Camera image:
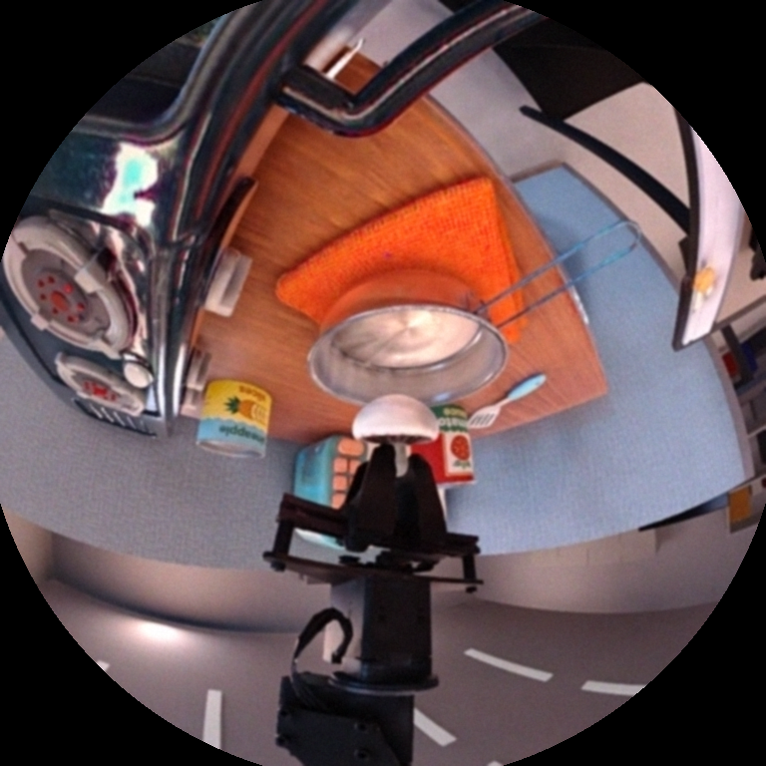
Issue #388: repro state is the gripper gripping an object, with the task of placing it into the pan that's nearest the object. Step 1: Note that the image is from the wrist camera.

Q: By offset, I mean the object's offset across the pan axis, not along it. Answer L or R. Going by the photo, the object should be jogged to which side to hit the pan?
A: R
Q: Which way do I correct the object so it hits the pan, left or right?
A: right
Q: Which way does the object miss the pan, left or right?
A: left
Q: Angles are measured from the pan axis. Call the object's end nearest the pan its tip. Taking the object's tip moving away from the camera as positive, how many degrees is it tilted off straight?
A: -7°
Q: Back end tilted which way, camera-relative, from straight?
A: Away from the camera.
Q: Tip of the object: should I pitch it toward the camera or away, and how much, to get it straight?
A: Away, 7°
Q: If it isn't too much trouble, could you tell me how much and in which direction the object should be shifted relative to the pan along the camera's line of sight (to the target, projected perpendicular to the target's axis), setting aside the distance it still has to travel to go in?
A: 16.2 mm toward the camera
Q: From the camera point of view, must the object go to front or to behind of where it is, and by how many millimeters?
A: To front, 16.2 mm
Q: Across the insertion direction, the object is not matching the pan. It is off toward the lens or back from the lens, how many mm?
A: Back from the lens, 16.2 mm.
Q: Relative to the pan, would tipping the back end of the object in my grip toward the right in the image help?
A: Yes
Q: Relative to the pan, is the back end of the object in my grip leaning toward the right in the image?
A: No
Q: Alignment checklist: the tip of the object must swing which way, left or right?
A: left
